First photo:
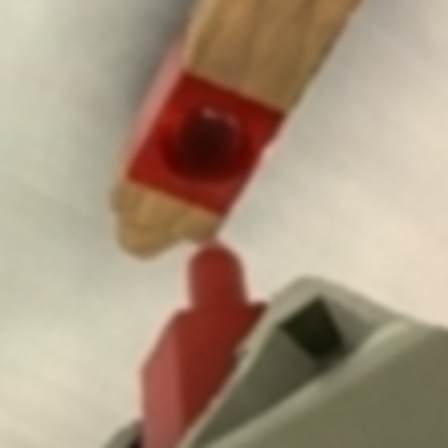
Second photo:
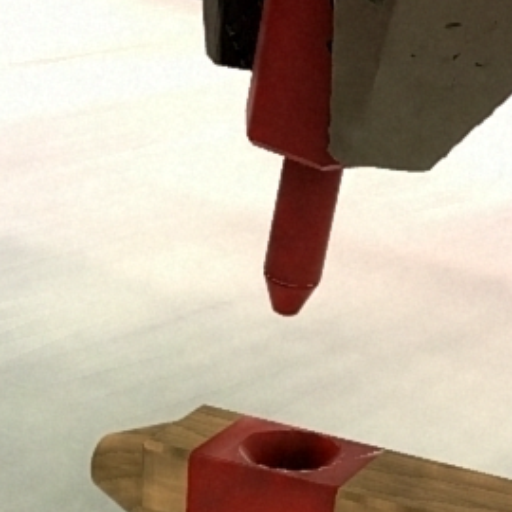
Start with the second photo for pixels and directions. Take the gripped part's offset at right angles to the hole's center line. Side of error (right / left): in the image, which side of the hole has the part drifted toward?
Left
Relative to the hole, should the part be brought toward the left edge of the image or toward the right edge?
It should be brought toward the right edge.
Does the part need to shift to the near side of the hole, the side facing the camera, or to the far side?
far
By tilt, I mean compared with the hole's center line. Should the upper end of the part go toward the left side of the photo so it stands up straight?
Yes
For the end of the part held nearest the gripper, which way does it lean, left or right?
right
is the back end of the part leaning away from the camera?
no
